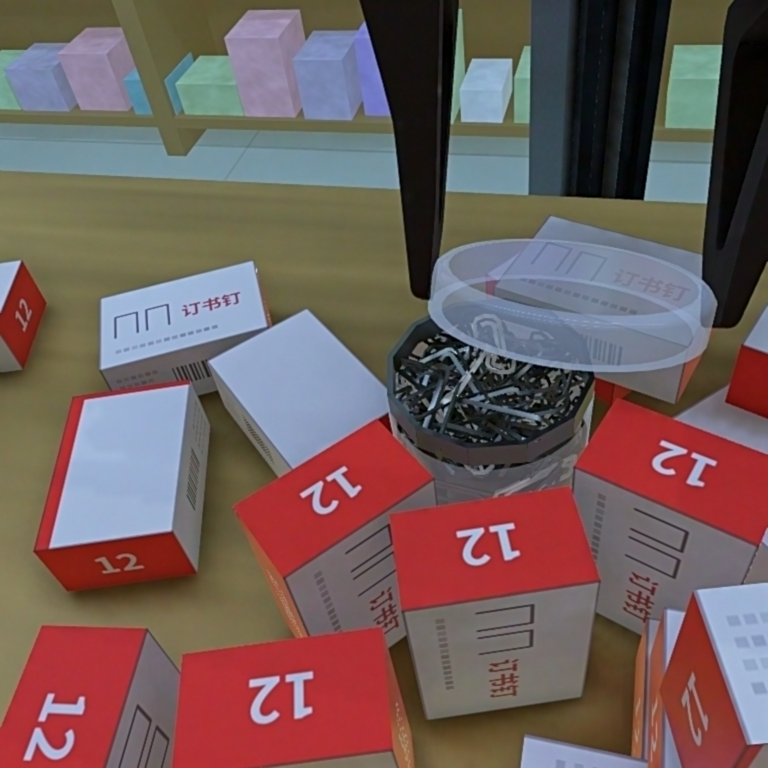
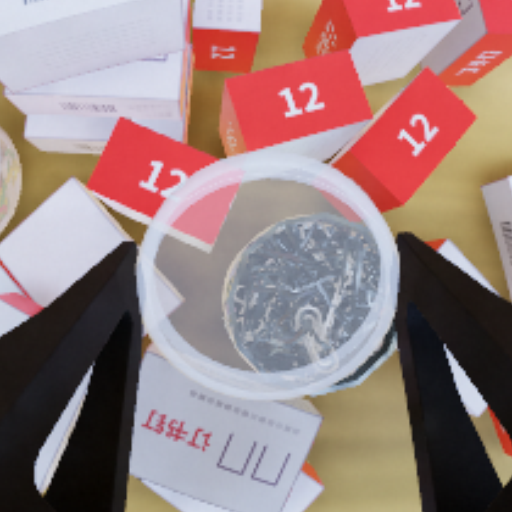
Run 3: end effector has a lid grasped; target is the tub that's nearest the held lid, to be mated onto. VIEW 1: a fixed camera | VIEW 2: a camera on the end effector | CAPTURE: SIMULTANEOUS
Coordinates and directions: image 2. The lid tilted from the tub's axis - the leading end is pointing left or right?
right
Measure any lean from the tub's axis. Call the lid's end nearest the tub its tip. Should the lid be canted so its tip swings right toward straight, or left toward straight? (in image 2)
Left
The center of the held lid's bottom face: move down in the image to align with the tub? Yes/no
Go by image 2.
yes
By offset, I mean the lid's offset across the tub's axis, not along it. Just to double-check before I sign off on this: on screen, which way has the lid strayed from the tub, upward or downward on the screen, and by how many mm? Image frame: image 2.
Upward, 8 mm
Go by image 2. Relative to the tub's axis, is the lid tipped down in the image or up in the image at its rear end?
down
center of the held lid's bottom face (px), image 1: (564, 315)
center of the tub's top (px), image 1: (487, 366)
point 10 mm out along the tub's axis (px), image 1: (486, 336)
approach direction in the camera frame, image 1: [0.12, 0.68, 0.73]
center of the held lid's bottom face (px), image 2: (267, 277)
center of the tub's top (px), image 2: (320, 304)
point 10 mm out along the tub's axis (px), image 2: (329, 307)
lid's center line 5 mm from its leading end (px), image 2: (268, 286)
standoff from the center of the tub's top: 24 mm
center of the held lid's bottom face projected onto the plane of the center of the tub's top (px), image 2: (256, 276)
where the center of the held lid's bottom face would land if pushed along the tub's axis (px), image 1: (559, 395)
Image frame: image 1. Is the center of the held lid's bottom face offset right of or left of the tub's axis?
right
